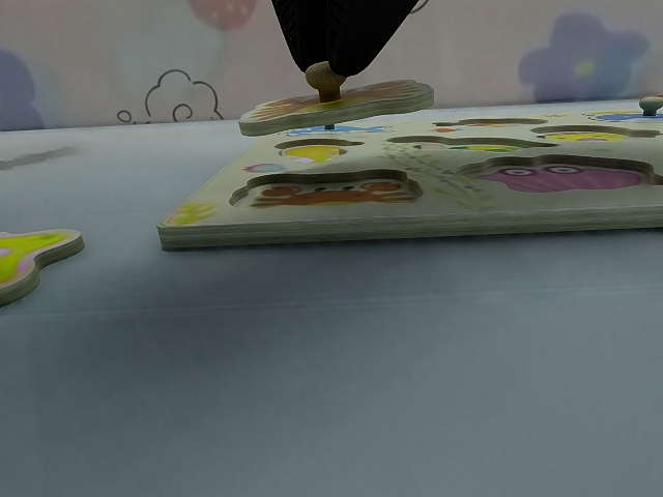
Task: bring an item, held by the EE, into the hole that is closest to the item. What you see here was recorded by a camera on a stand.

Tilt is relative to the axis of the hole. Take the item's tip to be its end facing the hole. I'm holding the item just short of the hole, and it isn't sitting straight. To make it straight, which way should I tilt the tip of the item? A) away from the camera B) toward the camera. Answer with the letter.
B
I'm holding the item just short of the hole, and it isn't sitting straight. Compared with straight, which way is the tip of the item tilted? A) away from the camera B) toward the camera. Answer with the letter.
A
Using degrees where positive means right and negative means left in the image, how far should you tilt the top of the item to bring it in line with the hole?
6°
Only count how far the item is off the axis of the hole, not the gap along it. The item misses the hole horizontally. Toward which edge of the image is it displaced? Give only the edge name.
right
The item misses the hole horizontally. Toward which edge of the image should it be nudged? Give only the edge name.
left
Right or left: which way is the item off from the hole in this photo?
It's off to the right.
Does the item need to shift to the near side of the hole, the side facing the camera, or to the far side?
near
